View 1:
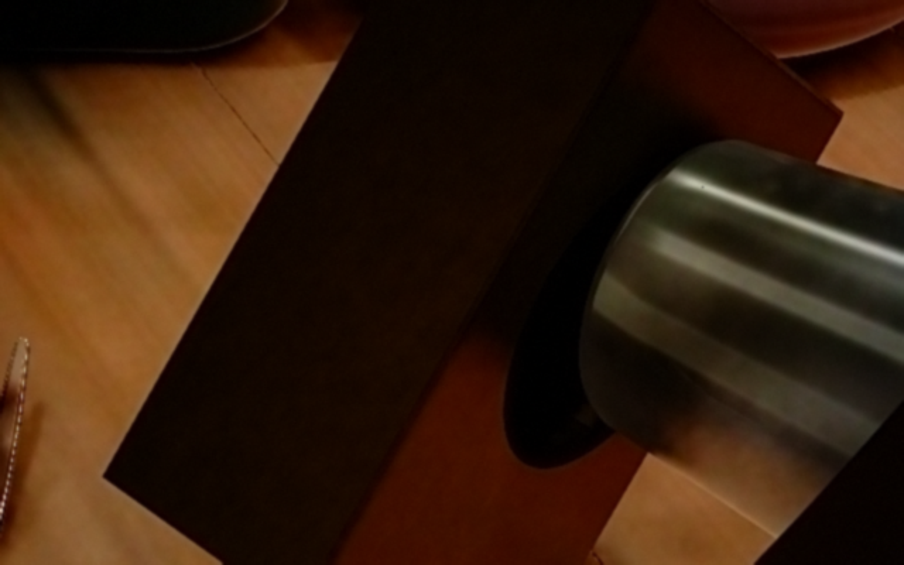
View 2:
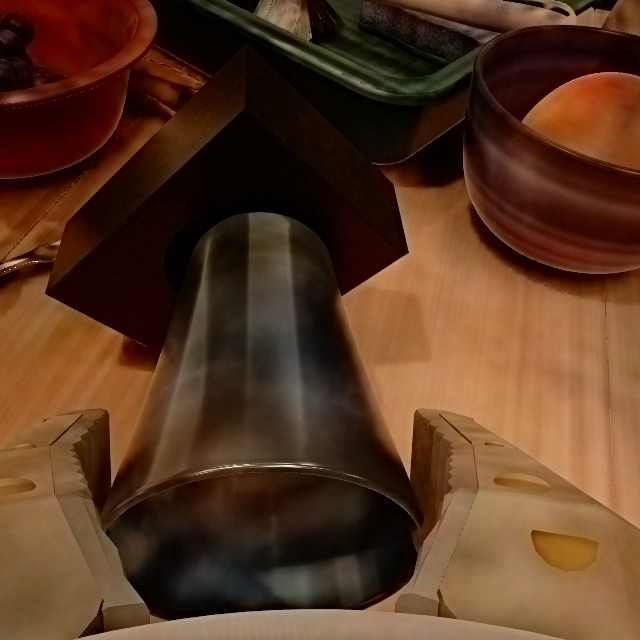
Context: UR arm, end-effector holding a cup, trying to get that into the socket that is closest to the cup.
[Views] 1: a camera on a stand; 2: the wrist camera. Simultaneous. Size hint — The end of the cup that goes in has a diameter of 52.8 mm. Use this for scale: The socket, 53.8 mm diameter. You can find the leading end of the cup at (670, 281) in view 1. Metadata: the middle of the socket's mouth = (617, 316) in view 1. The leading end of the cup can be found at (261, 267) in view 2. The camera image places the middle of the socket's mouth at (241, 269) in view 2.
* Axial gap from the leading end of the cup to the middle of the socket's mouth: 4 mm
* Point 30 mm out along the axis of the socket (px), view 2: (239, 334)
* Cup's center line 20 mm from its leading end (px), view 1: (776, 331)
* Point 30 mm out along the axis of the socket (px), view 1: (773, 408)
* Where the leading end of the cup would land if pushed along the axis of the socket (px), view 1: (649, 268)
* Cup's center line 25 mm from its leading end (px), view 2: (261, 316)

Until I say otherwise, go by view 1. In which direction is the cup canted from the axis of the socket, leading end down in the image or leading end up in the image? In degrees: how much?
4° down

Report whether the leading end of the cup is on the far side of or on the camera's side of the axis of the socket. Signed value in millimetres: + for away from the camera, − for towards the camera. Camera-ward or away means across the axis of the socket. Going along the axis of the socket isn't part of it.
1

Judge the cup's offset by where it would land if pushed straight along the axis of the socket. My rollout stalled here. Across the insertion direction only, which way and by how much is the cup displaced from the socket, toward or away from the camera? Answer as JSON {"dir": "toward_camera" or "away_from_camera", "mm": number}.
{"dir": "away_from_camera", "mm": 1}
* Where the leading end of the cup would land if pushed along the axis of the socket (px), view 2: (261, 258)
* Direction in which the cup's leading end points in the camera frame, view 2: [-0.06, -0.68, 0.73]

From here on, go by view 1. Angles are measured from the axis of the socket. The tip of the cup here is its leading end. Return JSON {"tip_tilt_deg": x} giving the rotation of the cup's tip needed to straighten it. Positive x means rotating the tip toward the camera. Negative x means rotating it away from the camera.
{"tip_tilt_deg": 5}

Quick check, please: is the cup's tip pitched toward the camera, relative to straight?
No

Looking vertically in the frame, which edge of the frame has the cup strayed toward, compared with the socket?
The top edge

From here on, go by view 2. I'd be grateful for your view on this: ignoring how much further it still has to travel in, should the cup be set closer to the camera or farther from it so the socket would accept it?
farther

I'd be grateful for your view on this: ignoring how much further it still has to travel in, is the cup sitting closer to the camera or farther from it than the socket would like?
closer
